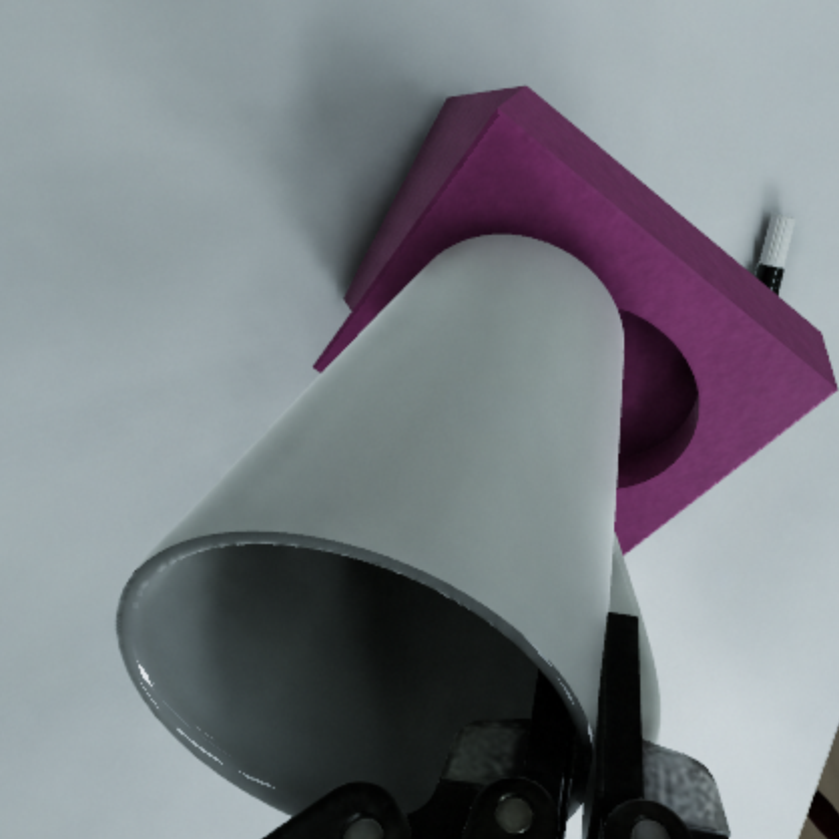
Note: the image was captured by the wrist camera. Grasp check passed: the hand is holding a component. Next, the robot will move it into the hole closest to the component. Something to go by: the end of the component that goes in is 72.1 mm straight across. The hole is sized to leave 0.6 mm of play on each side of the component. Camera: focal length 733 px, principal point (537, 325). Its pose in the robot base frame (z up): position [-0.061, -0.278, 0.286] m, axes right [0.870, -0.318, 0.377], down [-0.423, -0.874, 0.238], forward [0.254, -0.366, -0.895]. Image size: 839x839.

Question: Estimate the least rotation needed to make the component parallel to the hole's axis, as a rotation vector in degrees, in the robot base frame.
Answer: [-2, 0, -1]
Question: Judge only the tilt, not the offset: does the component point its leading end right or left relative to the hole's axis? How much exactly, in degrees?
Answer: 1.1° left
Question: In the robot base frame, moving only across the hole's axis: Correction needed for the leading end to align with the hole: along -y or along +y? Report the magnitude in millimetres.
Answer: 30.8 mm -y
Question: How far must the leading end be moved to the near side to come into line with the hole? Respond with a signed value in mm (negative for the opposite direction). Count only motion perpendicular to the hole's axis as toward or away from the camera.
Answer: -16.7
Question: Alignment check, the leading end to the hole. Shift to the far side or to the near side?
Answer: Far side
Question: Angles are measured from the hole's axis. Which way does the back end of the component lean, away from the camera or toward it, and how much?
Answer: Away from the camera, 2.2 degrees.
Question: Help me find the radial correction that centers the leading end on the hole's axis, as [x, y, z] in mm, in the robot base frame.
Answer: [11.4, -30.8, 7.9]
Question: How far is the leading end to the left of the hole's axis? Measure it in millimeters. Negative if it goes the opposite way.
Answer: +29.3
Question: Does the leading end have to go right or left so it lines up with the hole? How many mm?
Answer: 29.3 mm right
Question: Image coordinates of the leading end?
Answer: (513, 336)
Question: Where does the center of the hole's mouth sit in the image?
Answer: (586, 402)
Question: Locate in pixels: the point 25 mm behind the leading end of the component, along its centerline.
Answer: (494, 379)
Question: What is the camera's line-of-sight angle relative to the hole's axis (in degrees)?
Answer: 34.0
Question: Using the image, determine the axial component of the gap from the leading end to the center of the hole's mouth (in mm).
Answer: 4.5
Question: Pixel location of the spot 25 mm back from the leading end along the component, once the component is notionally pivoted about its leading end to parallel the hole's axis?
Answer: (493, 376)
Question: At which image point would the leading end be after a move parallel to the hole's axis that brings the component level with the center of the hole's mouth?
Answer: (517, 329)
